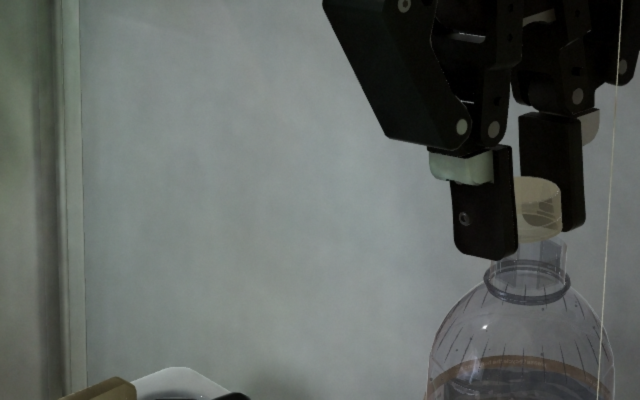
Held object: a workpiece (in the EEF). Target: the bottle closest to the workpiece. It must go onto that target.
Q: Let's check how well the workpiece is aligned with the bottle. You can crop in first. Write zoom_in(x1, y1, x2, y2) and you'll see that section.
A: zoom_in(430, 130, 570, 270)
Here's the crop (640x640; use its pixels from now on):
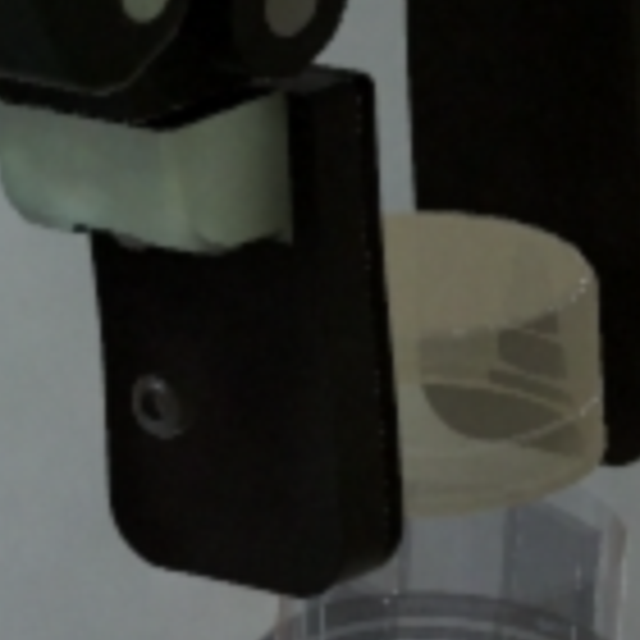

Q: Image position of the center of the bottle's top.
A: (453, 545)

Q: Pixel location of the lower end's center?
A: (410, 446)

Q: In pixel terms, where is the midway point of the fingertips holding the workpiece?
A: (417, 502)

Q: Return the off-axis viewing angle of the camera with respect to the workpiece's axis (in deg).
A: 68.6

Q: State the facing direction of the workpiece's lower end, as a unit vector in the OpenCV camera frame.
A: [0.04, 0.94, 0.35]

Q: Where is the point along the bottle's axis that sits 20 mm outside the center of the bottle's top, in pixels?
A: (469, 290)

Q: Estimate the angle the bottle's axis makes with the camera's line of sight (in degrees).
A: 64.1

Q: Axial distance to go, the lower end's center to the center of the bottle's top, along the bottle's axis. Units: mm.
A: 7 mm

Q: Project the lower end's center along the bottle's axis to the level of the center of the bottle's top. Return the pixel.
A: (405, 528)

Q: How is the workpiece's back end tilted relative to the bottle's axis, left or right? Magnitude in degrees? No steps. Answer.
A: 3.9 degrees left

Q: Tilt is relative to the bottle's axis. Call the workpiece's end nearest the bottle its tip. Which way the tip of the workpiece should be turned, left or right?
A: It should be turned to the left.

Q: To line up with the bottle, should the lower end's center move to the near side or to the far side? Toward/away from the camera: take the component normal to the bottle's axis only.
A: near side

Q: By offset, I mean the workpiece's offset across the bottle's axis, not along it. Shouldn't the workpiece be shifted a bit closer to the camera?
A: Yes

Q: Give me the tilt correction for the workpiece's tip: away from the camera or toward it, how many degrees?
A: Away from the camera, 4.0°

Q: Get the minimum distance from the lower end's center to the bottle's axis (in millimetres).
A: 4
